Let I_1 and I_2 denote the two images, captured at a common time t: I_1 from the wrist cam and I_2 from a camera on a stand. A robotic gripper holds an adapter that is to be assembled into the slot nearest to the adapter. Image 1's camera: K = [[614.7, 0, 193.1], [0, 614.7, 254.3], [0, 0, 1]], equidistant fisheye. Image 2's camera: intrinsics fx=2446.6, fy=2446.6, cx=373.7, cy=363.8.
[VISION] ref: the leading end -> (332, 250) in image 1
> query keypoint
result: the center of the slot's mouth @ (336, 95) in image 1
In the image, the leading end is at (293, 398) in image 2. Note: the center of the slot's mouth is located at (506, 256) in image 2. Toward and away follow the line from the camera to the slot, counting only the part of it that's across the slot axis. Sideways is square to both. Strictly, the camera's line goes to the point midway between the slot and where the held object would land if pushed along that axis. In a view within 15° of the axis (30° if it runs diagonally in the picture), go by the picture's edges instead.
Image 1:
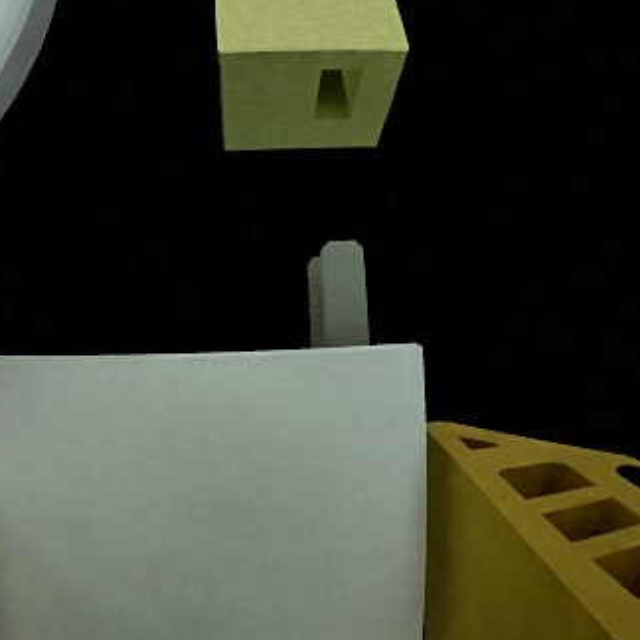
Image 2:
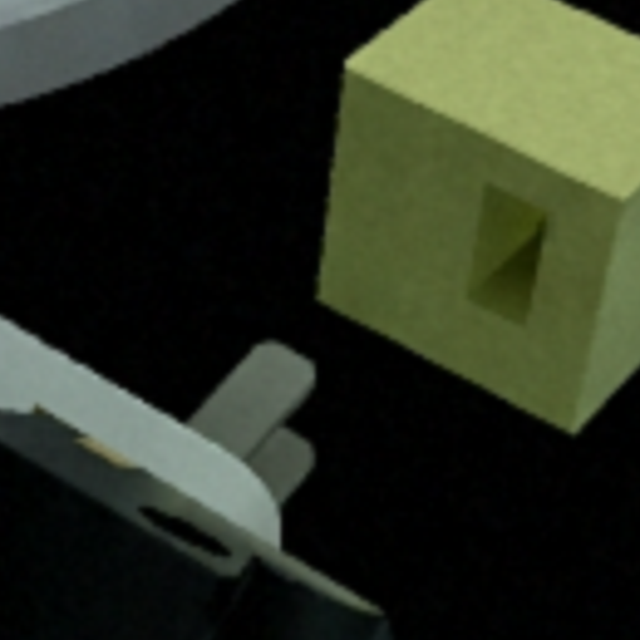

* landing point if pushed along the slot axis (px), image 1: (313, 97)
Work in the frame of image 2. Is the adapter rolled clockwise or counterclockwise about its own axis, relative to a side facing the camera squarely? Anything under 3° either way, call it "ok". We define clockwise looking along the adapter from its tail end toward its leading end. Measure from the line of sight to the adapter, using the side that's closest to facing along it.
counterclockwise
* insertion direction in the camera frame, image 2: [0.56, -0.51, 0.66]
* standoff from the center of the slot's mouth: 30 mm
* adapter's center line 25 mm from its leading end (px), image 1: (340, 407)
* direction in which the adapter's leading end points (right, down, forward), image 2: [0.56, -0.65, 0.51]
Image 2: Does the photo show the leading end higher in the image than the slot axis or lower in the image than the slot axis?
higher
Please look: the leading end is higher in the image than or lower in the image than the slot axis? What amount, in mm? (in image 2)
4 mm higher
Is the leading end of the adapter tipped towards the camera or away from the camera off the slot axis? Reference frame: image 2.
towards
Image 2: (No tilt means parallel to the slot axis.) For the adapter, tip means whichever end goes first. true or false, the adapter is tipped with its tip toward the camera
true
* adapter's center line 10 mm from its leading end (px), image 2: (229, 471)
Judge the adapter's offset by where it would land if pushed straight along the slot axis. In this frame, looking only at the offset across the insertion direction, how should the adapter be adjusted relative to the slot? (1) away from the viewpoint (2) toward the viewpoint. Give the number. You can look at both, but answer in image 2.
2
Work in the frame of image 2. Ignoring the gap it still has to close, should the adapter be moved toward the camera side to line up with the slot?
Yes
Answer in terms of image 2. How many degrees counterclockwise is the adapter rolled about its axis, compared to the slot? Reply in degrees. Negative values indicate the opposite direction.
-3
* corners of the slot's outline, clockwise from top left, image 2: (485, 180), (549, 212), (525, 329), (465, 298)
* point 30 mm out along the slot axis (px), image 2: (335, 414)
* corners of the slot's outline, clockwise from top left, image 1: (321, 69), (362, 69), (350, 119), (313, 119)
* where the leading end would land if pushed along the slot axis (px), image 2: (468, 240)
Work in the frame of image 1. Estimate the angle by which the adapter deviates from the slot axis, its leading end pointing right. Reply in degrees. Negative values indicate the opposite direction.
+2
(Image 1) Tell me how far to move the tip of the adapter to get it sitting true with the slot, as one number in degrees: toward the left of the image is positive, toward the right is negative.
2°
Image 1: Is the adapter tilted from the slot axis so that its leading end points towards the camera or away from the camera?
towards
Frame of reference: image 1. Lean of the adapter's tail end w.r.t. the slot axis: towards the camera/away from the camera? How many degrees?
12° away
